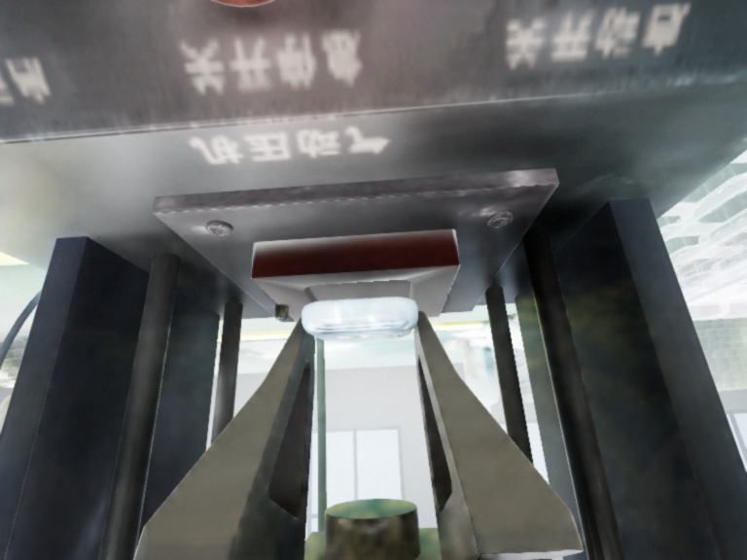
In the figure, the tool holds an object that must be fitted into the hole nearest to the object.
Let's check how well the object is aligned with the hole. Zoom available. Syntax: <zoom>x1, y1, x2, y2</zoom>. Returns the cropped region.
<zoom>90, 40, 490, 440</zoom>
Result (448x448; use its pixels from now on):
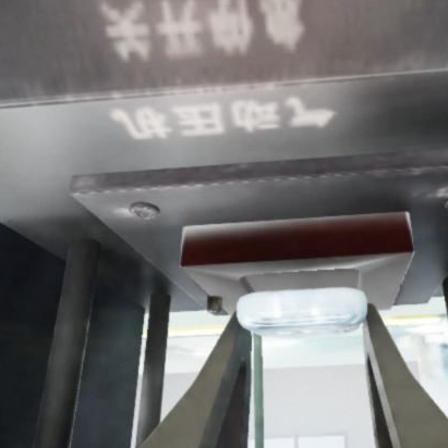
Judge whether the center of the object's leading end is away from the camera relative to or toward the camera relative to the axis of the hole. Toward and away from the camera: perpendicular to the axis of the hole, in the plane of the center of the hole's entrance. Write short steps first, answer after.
Leading end at [304, 301], hole at [305, 292]
Gap along the axis ≈ 13.5 mm
Pushed straight in, it lands at [303, 263]
Its miss has a component of 29.1 px toward the camera
Scale that way ≈ 0.86 px/mm
Offset = 29.1 / 0.86 = 33.8 mm
So: toward
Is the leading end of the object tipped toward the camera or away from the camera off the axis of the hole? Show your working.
If it were straight, the object would be seen about 74° from end-on
It's seen about 81° from end-on
Its tail end leans 81 - 74 = 7° away from the camera, so its leading end points toward the camera
So: toward
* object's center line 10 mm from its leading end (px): [305, 331]
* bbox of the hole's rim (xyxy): [233, 267, 365, 311]
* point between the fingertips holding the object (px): [305, 315]
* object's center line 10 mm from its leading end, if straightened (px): [305, 330]
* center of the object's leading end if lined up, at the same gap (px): [306, 324]
